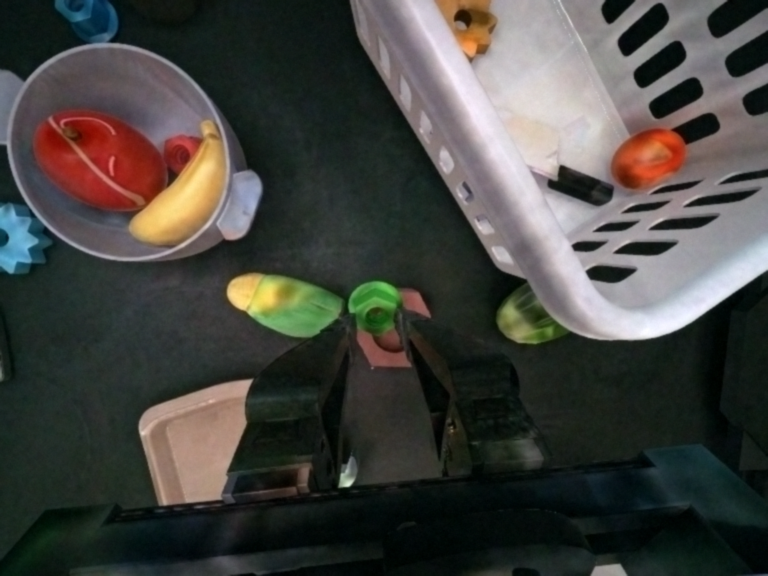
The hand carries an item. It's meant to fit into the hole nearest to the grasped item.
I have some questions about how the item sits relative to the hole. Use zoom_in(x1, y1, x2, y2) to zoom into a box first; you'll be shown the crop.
zoom_in(270, 200, 460, 390)
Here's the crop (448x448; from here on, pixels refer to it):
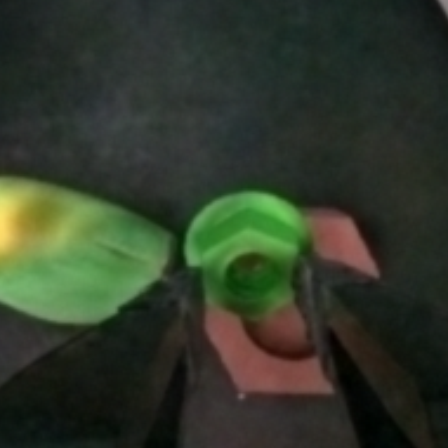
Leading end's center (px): (249, 249)
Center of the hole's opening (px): (295, 305)
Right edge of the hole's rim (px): (350, 305)
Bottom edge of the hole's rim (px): (294, 360)
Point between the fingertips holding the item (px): (244, 268)
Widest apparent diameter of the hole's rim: 112 px
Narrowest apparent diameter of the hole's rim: 109 px
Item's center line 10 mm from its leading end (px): (250, 269)
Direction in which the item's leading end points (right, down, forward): [-0.07, -0.44, 0.90]
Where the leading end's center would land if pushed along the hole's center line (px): (248, 237)
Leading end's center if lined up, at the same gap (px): (303, 327)

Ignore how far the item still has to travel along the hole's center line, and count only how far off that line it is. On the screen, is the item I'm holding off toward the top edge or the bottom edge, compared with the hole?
top

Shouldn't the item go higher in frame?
No

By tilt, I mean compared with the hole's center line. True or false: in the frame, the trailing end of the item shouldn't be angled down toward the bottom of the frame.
True

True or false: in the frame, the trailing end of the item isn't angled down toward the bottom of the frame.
False

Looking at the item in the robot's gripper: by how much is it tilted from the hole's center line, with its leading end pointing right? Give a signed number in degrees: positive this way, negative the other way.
-1
